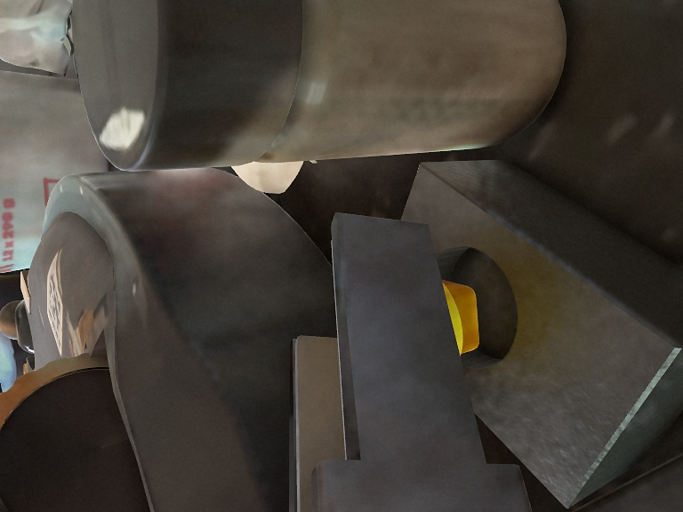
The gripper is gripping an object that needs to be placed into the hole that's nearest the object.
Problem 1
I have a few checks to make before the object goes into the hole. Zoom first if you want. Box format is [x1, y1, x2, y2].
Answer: [330, 150, 610, 430]
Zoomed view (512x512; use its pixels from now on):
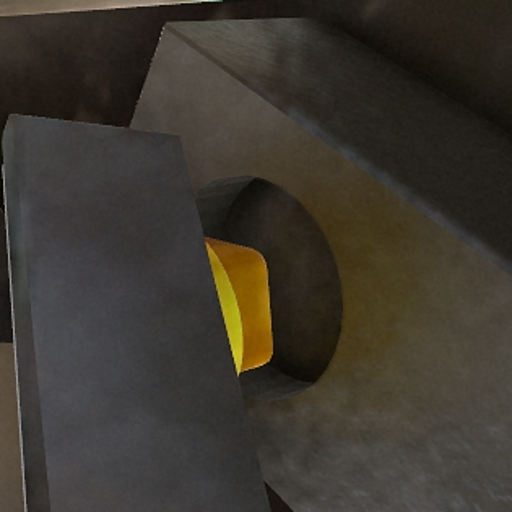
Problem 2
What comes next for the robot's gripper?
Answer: Tilt the object's rear end 10.7 degrees nearer to the camera, pivoting on its leading end. Then push it straight in.
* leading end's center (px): [234, 297]
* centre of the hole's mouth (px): [248, 288]
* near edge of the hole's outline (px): [337, 265]
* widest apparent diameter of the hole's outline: 230 px
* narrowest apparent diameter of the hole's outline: 168 px
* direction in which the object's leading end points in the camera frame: [0.88, -0.18, 0.43]
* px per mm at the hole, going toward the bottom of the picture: 7.8
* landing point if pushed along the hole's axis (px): [247, 294]
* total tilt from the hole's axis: 10.7 degrees
